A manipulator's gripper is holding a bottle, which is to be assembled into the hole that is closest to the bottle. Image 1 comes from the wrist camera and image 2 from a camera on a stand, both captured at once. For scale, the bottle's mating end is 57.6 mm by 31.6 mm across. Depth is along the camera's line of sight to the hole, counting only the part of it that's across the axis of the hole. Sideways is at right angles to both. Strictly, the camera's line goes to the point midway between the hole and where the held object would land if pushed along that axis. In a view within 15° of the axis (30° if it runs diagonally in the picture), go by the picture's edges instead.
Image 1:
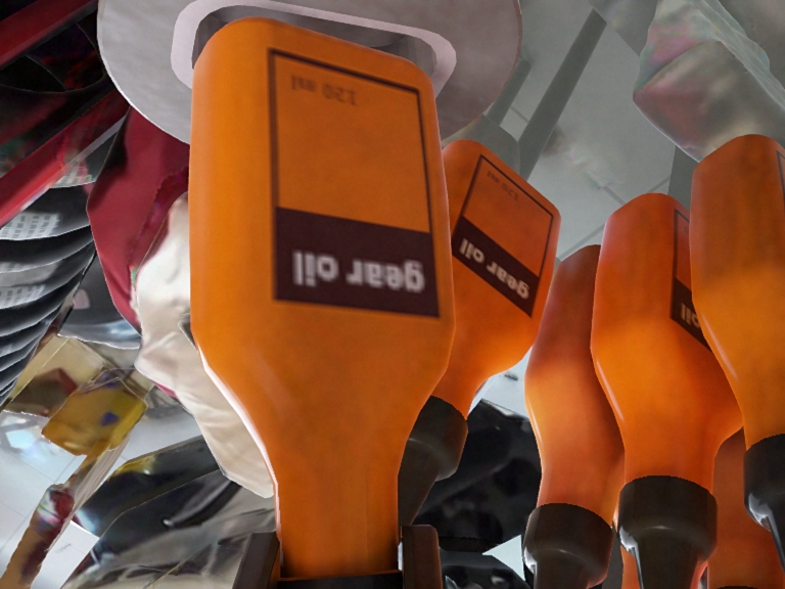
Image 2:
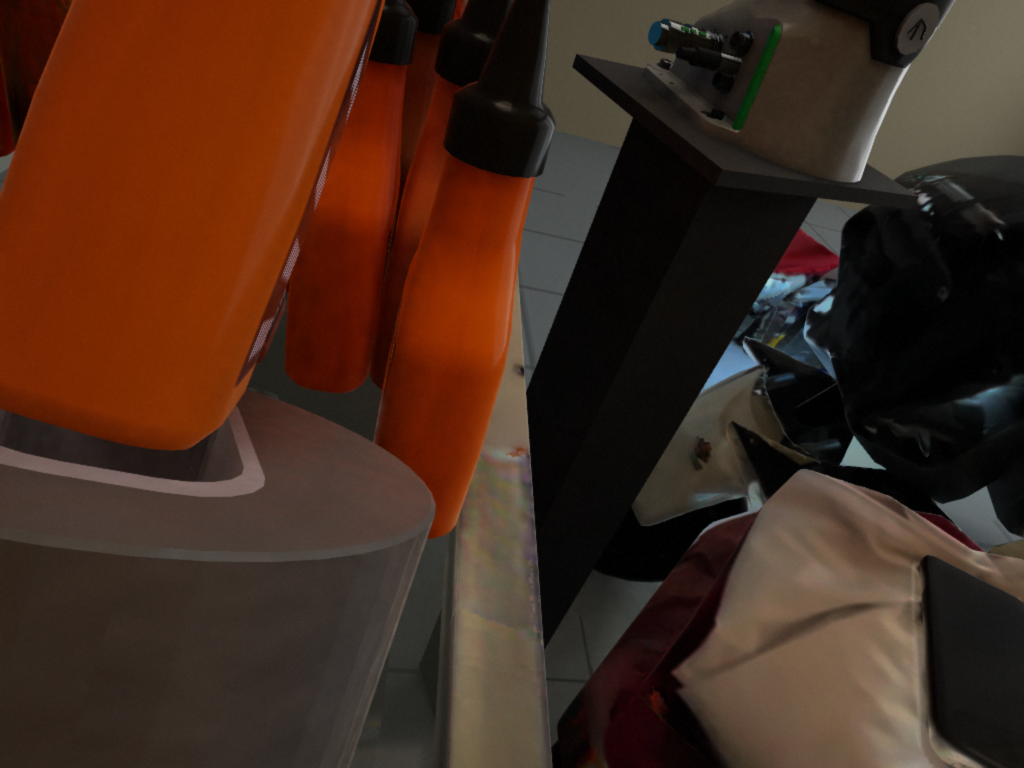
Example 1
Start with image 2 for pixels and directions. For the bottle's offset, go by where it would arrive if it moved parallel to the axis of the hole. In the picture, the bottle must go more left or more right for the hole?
More right
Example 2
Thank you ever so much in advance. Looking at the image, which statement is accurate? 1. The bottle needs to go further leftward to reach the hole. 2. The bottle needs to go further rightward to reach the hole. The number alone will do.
2
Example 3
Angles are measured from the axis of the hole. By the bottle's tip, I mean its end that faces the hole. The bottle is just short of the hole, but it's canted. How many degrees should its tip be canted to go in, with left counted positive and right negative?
-2.8°
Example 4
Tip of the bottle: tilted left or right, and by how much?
Left by 2.8°
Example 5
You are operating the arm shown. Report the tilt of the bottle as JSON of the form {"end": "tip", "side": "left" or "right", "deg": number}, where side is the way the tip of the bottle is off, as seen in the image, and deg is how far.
{"end": "tip", "side": "left", "deg": 2.8}
